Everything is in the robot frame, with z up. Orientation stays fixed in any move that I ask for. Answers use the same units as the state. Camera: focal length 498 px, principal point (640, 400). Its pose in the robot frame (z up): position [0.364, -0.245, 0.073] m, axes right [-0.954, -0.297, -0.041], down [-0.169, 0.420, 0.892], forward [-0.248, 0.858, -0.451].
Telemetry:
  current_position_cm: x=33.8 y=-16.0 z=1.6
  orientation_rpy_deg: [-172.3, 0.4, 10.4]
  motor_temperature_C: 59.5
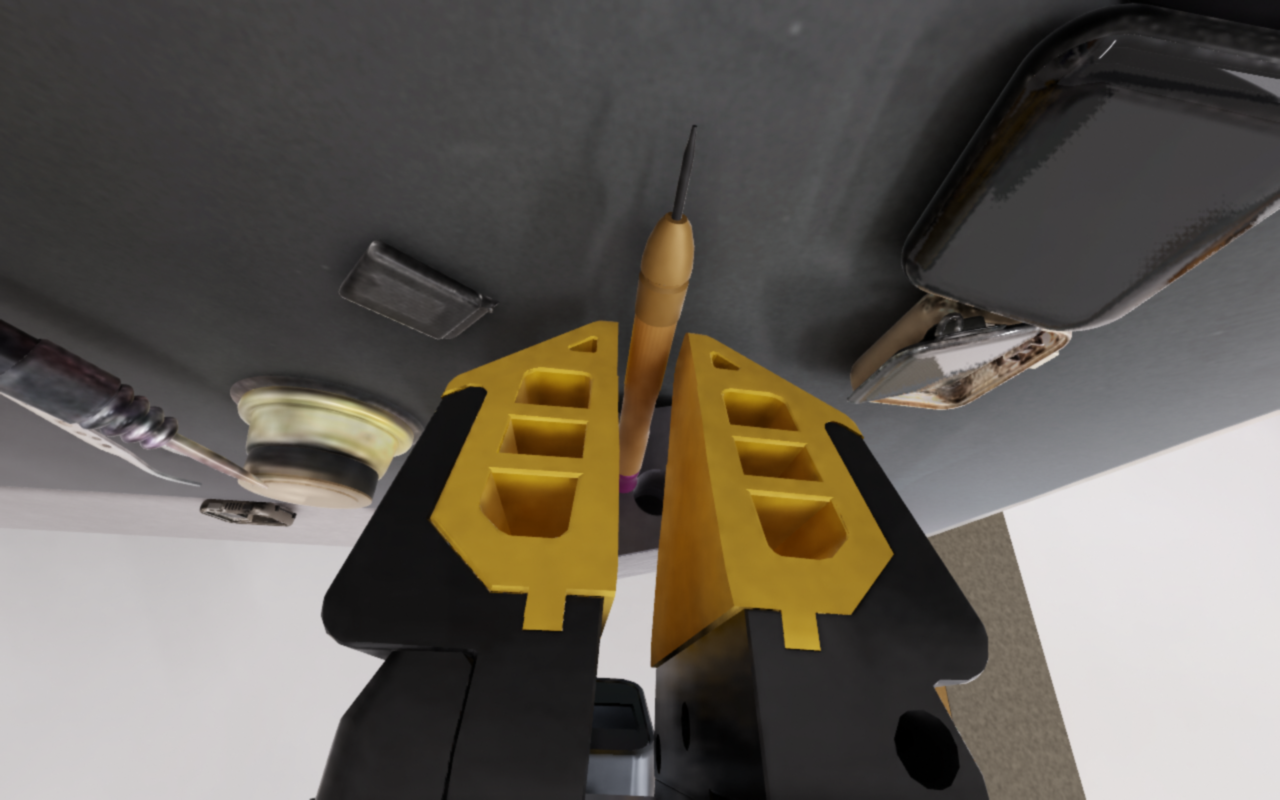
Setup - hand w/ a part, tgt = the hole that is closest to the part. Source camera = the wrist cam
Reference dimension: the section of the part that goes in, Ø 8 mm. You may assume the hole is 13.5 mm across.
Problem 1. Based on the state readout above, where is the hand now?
x=33.8 y=-16.0 z=1.6
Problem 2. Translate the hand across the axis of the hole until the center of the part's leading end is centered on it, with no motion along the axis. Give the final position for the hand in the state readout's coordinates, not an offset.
x=32.8 y=-16.2 z=1.8
